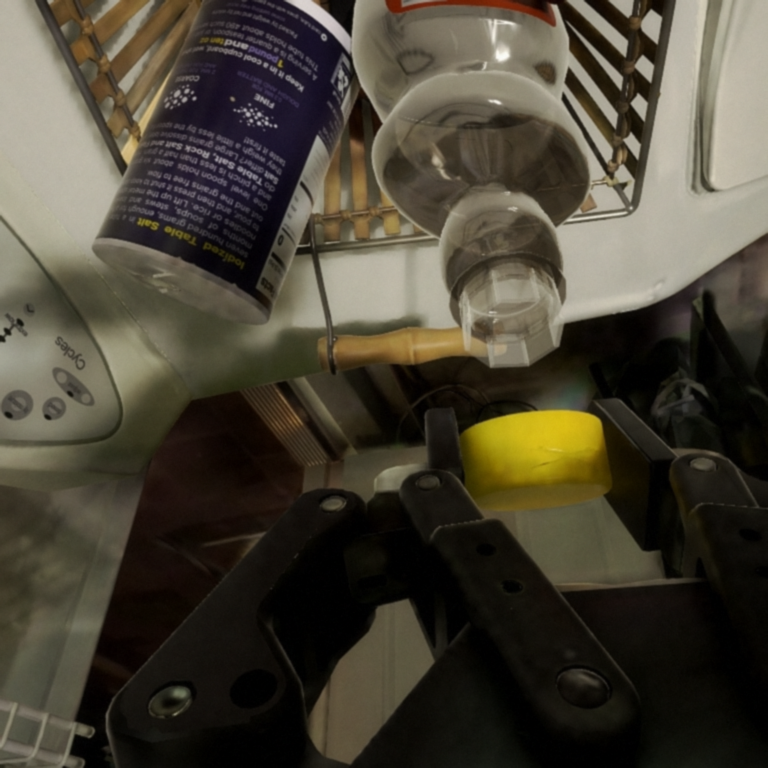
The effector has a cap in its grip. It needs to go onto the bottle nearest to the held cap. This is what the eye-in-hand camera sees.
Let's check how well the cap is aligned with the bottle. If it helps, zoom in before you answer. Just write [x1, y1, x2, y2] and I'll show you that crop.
[420, 250, 760, 590]
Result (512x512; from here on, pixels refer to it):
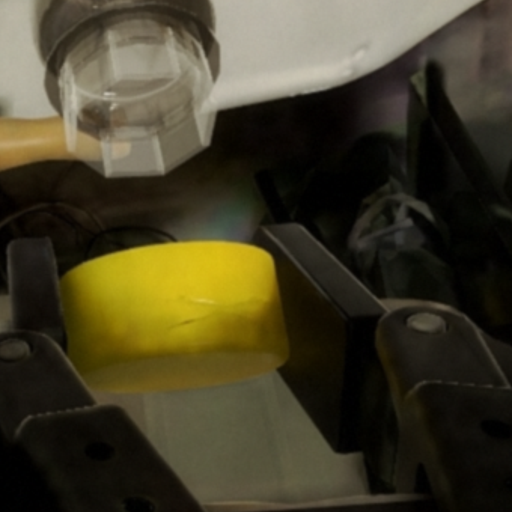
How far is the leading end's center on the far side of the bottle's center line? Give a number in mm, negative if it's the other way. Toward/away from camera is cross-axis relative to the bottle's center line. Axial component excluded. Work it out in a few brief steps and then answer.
Leading end at [163, 274], bottle at [141, 128]
Gap along the axis ≈ 35.7 mm
Pushed straight on, it lands at [136, 120]
Its miss has a component of 8.9 px towards the camera
Scale that way ≈ 3.74 px/mm
Offset = 8.9 / 3.74 = 2.4 mm
Final answer: -2.4
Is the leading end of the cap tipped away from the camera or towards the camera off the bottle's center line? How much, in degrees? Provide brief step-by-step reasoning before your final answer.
If it were straight, the cap would be seen about 54° from end-on
It's seen about 74° from end-on
Its tail end leans 74 - 54 = 20° away from the camera, so its leading end points towards the camera
Final answer: 20 deg towards
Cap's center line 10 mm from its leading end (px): [172, 335]
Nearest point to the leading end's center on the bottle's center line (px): [168, 282]
